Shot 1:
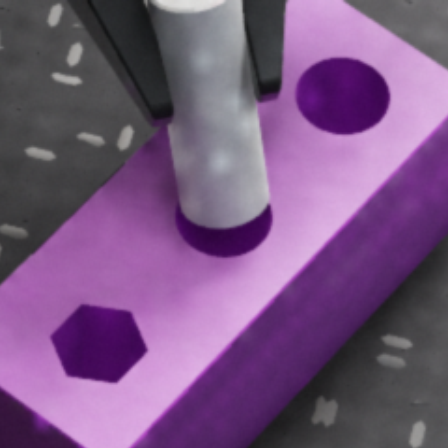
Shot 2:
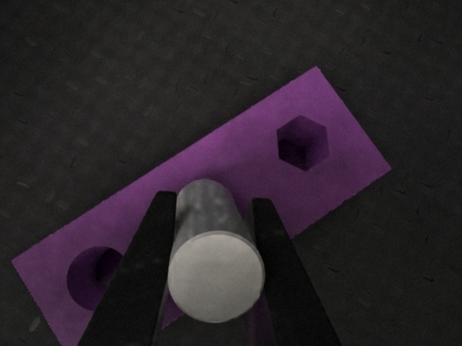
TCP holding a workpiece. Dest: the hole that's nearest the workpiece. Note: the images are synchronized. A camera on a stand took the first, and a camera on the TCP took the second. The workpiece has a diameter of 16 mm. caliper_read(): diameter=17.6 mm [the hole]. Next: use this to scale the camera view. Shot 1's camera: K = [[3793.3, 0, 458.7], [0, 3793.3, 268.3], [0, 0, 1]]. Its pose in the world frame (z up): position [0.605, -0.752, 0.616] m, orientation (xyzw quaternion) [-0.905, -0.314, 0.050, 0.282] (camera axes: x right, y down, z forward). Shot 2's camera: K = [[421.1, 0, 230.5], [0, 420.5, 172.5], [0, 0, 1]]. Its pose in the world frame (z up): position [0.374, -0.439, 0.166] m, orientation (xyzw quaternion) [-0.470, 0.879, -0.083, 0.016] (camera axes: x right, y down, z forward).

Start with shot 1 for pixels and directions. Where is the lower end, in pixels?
[225, 201]

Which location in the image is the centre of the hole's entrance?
[223, 216]

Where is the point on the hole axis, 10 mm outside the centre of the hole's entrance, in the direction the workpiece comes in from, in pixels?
[225, 185]

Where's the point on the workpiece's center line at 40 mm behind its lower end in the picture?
[197, 24]

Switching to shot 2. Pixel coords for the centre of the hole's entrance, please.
[204, 207]

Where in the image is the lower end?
[204, 207]

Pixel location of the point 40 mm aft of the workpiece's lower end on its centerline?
[213, 258]

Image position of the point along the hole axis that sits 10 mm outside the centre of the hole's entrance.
[204, 204]

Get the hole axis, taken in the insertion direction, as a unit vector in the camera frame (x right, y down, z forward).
[-0.05, 0.16, 0.99]

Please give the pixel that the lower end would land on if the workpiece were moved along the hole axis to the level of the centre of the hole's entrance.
[204, 208]

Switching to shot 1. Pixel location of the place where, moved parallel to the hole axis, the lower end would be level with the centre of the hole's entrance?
[224, 215]

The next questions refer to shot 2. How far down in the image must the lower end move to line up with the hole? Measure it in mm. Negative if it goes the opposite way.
0

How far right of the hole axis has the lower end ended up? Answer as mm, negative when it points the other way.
0

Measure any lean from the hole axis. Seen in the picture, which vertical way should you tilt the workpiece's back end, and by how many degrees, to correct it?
Up, 18°

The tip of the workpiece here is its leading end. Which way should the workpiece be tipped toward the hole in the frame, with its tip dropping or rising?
dropping

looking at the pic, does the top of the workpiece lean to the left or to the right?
right
